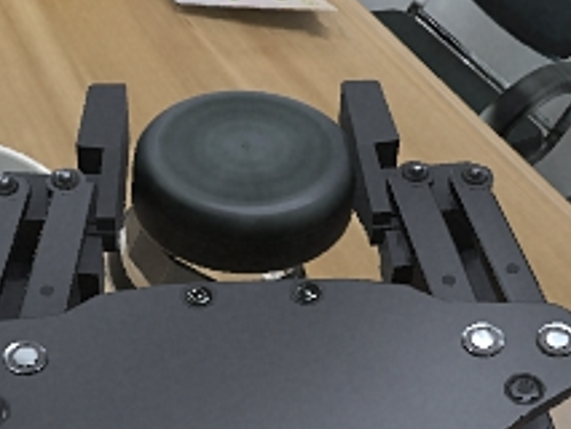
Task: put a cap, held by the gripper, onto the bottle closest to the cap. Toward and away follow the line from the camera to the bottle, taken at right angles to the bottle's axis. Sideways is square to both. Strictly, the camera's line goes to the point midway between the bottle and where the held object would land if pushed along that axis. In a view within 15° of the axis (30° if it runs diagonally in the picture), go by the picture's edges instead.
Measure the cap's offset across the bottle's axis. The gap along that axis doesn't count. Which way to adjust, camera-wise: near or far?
Far.
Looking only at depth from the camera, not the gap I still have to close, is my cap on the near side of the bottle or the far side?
It's on the near side.
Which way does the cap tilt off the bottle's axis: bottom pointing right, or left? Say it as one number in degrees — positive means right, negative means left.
18
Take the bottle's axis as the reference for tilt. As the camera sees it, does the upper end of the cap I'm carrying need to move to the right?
Yes
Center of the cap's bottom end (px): [242, 198]
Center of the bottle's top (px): [226, 222]
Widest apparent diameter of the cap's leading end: 222 px
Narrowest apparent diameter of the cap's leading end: 143 px
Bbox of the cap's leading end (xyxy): [131, 132, 353, 275]
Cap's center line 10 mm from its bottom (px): [246, 158]
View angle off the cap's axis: 48 degrees
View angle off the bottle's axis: 50 degrees
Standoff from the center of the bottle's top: 8.7 mm
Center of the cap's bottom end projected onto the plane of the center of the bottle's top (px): [225, 228]
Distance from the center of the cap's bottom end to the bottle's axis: 1.8 mm
